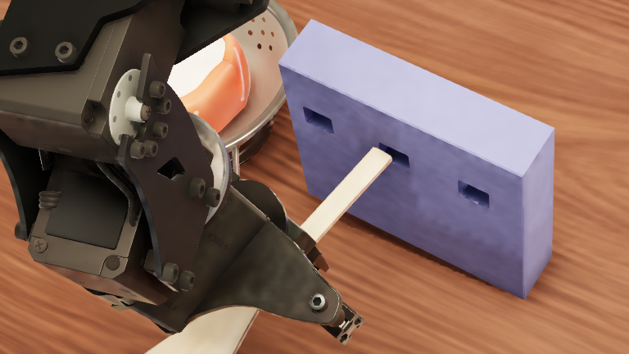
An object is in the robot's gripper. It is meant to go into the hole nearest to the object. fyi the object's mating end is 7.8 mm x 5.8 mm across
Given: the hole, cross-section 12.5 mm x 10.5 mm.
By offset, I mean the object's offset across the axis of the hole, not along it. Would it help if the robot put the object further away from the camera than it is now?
Yes
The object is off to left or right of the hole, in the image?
Left
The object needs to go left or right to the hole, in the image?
Right
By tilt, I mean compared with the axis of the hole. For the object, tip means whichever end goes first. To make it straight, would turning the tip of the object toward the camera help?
No
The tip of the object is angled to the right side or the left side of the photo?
It is angled to the right side.
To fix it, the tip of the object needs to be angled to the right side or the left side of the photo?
It needs to be angled to the left side.
